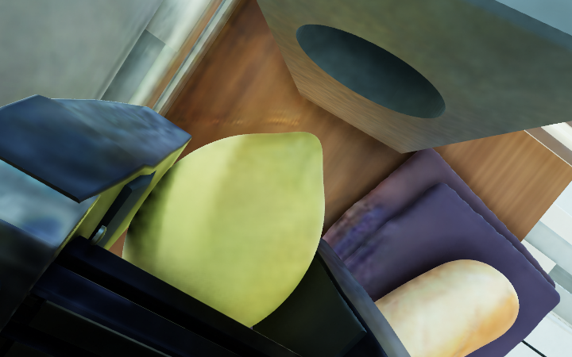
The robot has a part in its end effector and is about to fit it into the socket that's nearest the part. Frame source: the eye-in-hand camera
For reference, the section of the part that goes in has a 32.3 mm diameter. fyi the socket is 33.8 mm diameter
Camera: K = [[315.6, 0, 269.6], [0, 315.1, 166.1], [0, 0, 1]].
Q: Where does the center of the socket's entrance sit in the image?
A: (365, 76)

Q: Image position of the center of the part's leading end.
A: (316, 136)

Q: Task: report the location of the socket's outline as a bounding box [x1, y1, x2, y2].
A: [296, 24, 445, 118]

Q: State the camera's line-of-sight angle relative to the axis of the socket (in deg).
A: 74°

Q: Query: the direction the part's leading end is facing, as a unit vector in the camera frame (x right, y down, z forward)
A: [0.66, -0.72, -0.23]

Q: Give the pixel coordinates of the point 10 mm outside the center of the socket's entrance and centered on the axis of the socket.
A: (339, 118)

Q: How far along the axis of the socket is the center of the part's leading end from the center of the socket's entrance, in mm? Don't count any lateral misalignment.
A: 15.7 mm

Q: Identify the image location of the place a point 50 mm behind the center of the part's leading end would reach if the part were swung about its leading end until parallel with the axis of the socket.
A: (202, 319)

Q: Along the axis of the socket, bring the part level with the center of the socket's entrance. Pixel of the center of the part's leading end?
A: (355, 73)

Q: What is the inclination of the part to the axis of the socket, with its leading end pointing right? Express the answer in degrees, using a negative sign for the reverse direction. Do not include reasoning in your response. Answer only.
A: 11

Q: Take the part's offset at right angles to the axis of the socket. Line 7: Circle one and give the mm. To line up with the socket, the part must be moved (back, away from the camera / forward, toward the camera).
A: Forward, toward the camera, 2.0 mm

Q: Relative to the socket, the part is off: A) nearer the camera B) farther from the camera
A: B

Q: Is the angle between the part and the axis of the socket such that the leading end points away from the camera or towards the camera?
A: towards

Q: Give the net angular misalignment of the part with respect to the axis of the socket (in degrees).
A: 13°
